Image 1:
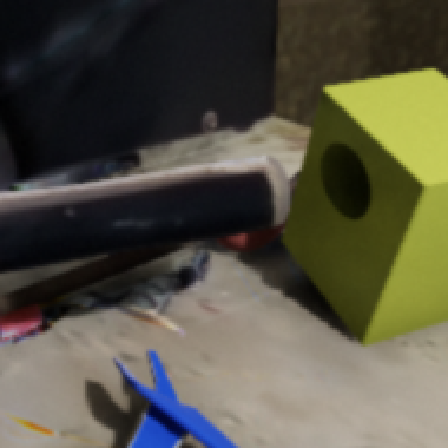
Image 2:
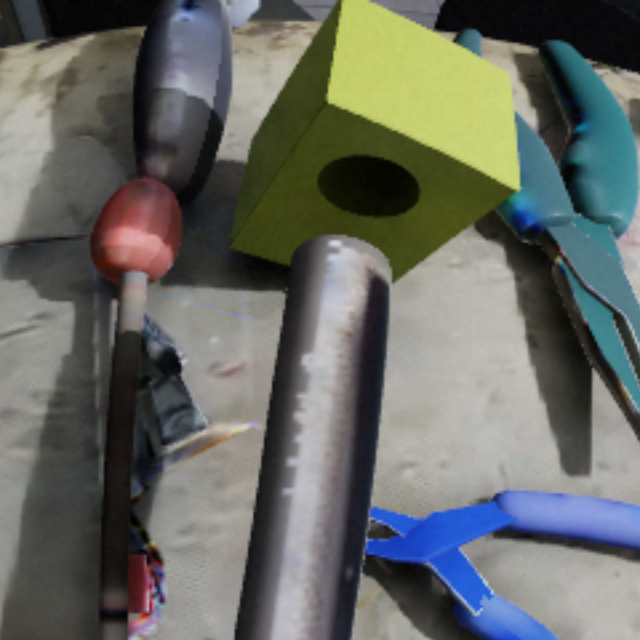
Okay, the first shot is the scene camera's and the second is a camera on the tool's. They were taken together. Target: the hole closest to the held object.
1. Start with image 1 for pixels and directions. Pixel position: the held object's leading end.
(273, 190)

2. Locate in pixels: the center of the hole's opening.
(344, 181)

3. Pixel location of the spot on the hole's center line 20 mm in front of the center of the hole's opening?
(277, 195)

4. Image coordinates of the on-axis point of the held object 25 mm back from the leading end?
(183, 204)

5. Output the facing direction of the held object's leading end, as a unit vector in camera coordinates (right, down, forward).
[0.93, -0.11, 0.34]

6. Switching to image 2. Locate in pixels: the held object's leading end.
(341, 263)

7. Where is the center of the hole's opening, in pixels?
(368, 188)

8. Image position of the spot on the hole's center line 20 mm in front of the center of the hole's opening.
(360, 271)

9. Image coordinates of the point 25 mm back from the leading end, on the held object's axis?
(327, 386)

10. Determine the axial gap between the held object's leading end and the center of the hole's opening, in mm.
18.9

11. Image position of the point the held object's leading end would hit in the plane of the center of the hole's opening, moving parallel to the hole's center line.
(350, 186)

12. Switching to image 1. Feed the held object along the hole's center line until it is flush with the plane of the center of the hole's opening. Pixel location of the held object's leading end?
(335, 177)

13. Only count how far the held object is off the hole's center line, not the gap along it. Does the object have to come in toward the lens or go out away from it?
in

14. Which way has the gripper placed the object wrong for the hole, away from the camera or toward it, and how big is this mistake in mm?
Away from the camera, 3.3 mm.

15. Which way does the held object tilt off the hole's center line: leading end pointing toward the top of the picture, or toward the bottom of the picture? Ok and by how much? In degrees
3 degrees down

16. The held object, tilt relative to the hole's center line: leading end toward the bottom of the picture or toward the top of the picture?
Down

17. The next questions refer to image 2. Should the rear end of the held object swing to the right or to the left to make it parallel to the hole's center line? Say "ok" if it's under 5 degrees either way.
ok
